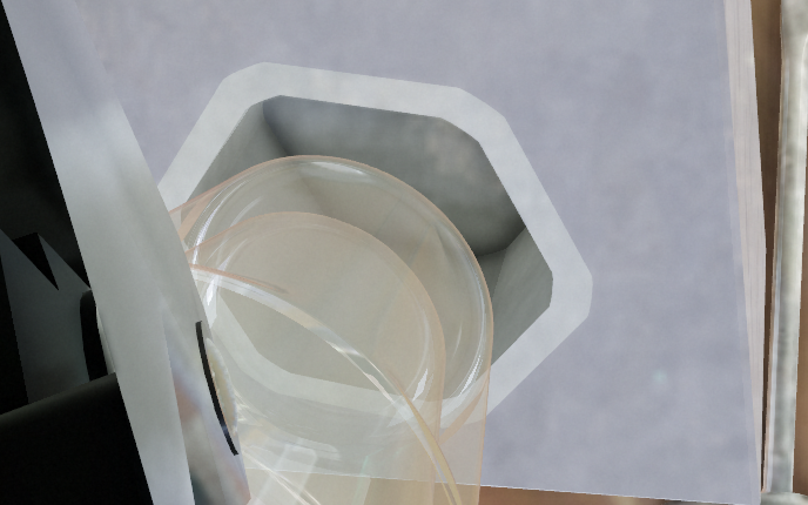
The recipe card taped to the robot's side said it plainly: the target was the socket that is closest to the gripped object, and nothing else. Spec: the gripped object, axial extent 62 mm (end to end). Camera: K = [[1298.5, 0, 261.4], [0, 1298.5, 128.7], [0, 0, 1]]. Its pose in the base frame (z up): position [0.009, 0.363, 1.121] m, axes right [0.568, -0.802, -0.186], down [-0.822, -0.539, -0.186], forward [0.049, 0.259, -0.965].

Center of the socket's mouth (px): (358, 256)
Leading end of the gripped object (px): (335, 300)
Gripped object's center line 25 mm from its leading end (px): (255, 420)
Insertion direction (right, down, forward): [0.32, -0.51, 0.80]
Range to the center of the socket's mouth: 15.7 cm
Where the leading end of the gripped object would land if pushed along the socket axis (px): (364, 236)
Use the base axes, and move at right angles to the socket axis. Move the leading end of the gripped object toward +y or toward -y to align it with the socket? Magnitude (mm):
0 mm
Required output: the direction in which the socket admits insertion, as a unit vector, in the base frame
[0.64, 0.22, -0.74]
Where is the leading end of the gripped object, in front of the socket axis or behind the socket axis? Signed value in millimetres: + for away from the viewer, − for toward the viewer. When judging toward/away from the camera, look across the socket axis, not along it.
-3
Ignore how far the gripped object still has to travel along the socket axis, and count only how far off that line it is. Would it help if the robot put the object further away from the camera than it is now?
Yes
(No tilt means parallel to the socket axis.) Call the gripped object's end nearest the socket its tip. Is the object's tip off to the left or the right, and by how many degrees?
The right, 5°
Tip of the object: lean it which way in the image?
Left
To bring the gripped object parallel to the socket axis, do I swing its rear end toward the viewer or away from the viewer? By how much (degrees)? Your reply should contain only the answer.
Away, 10 degrees
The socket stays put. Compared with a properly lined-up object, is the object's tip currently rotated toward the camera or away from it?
The tip is rotated 10° away from the camera.
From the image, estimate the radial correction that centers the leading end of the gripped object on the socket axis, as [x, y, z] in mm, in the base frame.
[-2.3, -0.5, -2.1]
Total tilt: 11 degrees
